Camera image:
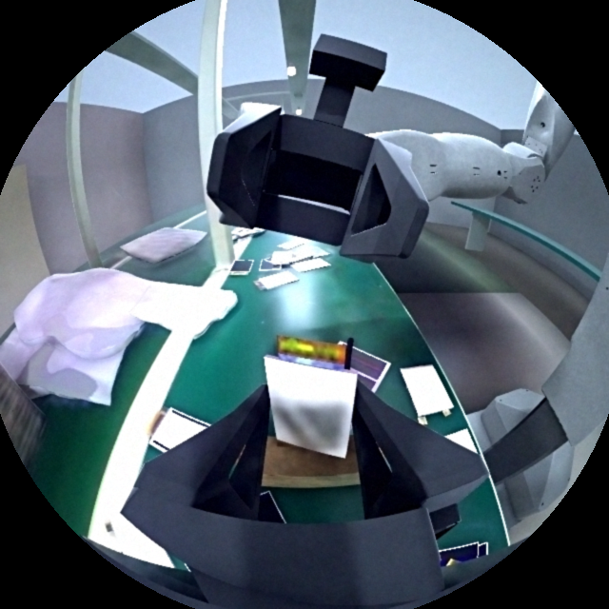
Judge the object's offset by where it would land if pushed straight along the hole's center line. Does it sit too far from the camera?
No.
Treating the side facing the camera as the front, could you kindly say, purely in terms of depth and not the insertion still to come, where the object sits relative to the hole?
In front of it
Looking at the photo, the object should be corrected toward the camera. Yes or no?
No
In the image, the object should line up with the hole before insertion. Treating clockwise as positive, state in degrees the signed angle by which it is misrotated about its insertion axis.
+22°
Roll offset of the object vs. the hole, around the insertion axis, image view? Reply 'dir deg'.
cw 22
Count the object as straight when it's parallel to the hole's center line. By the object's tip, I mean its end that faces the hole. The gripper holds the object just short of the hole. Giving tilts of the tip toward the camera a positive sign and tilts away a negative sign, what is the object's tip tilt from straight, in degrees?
+15°
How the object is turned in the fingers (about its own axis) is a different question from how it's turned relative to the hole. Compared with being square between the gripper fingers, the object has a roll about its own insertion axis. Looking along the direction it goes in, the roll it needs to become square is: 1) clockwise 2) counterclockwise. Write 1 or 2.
2
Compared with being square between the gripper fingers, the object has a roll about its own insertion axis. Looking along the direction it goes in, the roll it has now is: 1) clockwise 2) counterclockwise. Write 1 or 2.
1
